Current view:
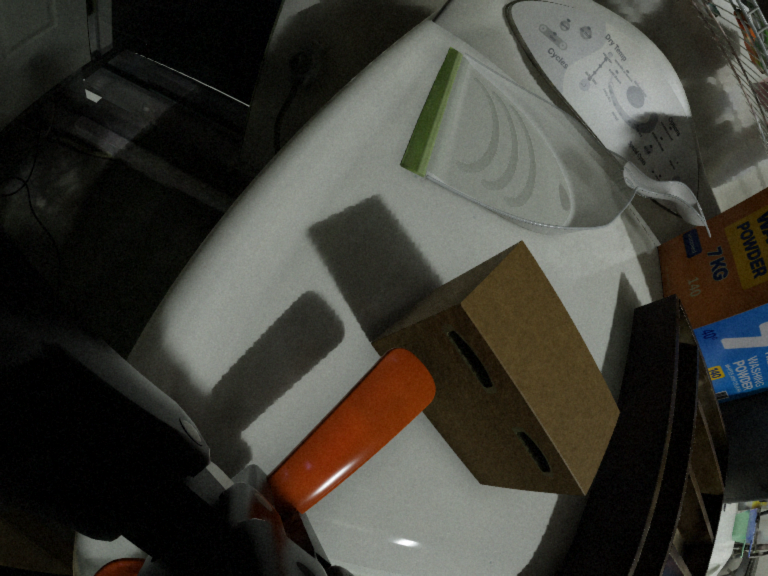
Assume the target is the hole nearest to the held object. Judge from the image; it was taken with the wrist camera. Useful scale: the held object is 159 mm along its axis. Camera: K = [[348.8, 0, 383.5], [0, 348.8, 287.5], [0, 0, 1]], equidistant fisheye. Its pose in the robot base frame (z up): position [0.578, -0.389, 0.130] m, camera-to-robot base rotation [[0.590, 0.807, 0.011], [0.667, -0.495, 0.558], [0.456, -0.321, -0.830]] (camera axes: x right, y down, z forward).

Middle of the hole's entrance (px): (471, 359)
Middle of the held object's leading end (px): (422, 364)
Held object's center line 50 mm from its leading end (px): (309, 471)
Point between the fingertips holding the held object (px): (256, 510)
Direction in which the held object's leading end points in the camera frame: [0.69, -0.57, 0.45]
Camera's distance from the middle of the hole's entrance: 11.3 cm
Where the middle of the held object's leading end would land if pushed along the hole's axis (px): (436, 350)

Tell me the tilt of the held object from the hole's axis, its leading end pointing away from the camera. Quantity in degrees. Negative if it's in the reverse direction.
-8

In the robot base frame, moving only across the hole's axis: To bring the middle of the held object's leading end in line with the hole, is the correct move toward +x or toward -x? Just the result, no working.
+x

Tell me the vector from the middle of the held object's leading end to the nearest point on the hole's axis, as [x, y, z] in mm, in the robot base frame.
[7.0, 0.0, 12.6]

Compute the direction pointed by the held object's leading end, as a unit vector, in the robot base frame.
[-0.05, 0.99, 0.12]

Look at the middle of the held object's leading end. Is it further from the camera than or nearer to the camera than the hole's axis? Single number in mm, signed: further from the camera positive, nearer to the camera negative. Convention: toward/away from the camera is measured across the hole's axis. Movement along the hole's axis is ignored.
9

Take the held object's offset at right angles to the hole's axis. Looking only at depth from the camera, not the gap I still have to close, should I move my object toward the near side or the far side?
Toward the near side.

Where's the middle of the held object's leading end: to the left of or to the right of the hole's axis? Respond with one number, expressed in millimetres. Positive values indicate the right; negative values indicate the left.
-11
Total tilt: 8°
